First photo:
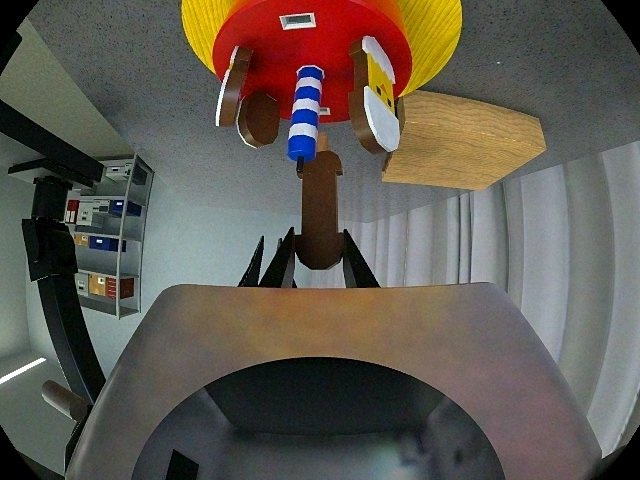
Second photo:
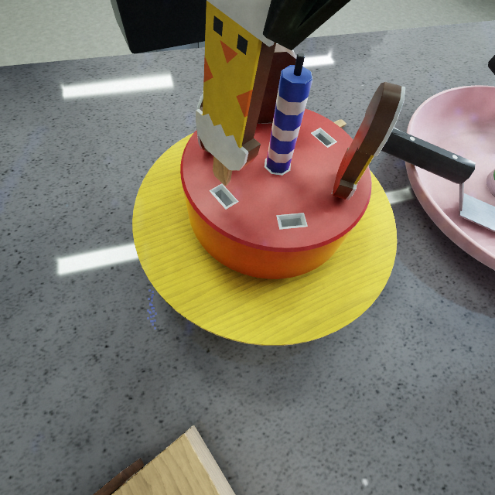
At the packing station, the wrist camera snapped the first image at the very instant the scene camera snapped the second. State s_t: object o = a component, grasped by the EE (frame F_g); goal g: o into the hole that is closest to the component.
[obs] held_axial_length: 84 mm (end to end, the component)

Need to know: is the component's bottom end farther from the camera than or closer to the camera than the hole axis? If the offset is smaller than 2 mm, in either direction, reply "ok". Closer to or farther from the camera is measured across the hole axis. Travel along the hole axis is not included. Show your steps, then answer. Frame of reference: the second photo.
The second photo: leading end at [220, 180], hole at [223, 196]
The first photo: leading end at [320, 132], hole at [318, 111]
Let g be the gap along the axis, d the offset away from the second photo's camera, and s the offset to the right in the second photo
s ≈ -1.3 mm
In the second photo it looks 6.9 mm out along the axis: 0.6 g + 0.8 d + 0.01 s = 6.9
In the first photo it looks 13.6 mm out along the axis: 0.82 g - 0.25 d - 0.51 s = 13.6
Solving: g = 15.0 mm, d = -2.6 mm
Final answer: Closer
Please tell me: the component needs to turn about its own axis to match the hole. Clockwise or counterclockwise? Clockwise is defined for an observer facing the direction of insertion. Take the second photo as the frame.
Clockwise
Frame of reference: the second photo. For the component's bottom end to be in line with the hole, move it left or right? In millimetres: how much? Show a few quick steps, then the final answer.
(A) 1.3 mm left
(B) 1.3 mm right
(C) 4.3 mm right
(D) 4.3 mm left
Leading end at [220, 180], hole at [223, 196]
Gap along the axis ≈ 15.0 mm
Pushed straight in, it lands at [221, 200]
Its miss has a component of 2.6 px left
Scale that way ≈ 2.01 px/mm
Offset = 2.6 / 2.01 = 1.3 mm
Final answer: B
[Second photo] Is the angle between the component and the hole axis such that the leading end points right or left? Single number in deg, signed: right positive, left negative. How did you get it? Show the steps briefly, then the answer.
Leading end at [220, 180]
50 mm back along its center line: [235, 72]
If it were straight, that would be at [218, 69]
The difference has a component of 16.9 px right
At about 3.37 px/mm, that's 16.9 / 3.37 = 5.0 mm
Its tail end leans asin(5.0 / 50) = 6° that way, so its leading end points left
Final answer: -6
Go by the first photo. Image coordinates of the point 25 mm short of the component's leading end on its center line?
[320, 167]
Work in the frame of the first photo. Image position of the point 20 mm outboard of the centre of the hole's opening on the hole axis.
[316, 137]
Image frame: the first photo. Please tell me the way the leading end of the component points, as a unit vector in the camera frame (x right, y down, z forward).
[0.00, -0.98, 0.18]
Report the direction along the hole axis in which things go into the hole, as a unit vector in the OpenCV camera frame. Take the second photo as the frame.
[-0.07, 0.45, 0.89]
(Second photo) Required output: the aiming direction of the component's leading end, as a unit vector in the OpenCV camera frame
[-0.17, 0.44, 0.88]
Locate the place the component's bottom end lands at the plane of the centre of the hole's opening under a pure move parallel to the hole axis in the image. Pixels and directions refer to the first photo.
[321, 113]
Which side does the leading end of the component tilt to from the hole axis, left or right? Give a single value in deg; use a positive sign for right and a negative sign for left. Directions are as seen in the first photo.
-3
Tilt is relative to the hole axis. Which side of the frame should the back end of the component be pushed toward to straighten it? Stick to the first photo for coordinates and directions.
Left
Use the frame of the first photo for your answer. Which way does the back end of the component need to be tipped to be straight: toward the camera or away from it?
The back end needs to be tipped away from the camera.
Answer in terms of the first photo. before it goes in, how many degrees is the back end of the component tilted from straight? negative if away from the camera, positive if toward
+5°
